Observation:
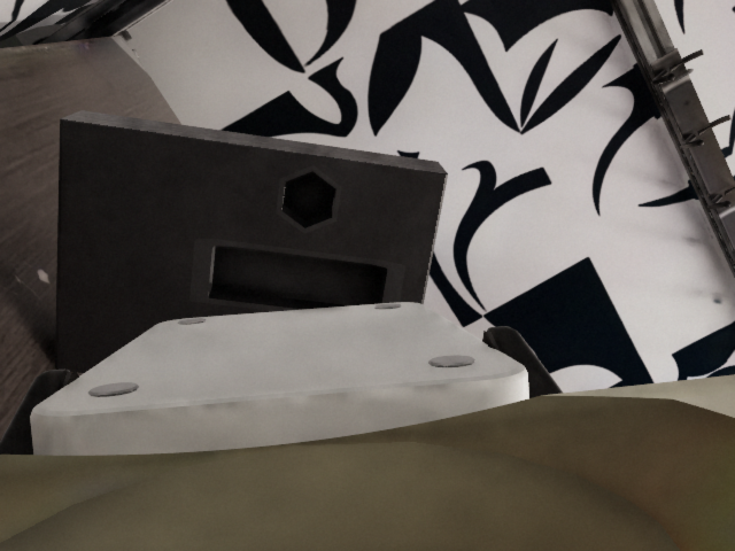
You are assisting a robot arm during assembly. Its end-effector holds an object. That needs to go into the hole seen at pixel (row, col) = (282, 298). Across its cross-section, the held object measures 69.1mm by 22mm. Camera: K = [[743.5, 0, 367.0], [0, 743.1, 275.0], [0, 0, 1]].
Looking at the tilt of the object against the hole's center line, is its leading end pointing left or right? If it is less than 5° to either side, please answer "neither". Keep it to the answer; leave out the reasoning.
neither
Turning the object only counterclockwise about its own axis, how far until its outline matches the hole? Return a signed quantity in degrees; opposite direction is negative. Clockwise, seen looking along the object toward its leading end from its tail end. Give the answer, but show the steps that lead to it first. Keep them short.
Across its leading end, its midline runs from (177,358) to (408,340)
Matched to the hole, that would run from (177,335) to (407,362)
So it's rolled about 11° counterclockwise
Final answer: -11
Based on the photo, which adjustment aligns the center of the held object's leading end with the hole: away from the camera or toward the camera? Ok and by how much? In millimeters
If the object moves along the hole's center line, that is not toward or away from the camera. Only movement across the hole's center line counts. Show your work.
Leading end at (294,349), hole at (298,282)
Gap along the axis ≈ 100.0 mm
Pushed straight in, it lands at (303,242)
Its miss has a component of 40.2 px toward the camera
Scale that way ≈ 2.38 px/mm
Offset = 40.2 / 2.38 = 16.9 mm
Final answer: Away, 16.9 mm
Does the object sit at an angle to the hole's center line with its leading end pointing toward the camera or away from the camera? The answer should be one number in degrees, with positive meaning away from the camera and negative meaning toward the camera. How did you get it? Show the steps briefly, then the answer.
If it were straight, the object would be seen about 25° from end-on
It's seen about 9° from end-on
Its tail end leans 25 - 9 = 16° toward the camera, so its leading end points away from the camera
Final answer: 16
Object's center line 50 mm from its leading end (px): (293,389)
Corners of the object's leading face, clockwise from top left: (173,318), (406,301), (411,378), (180,398)
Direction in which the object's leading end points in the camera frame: [-0.09, -0.06, 0.99]
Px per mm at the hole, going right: 2.5
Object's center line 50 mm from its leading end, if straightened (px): (285,452)
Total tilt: 16°
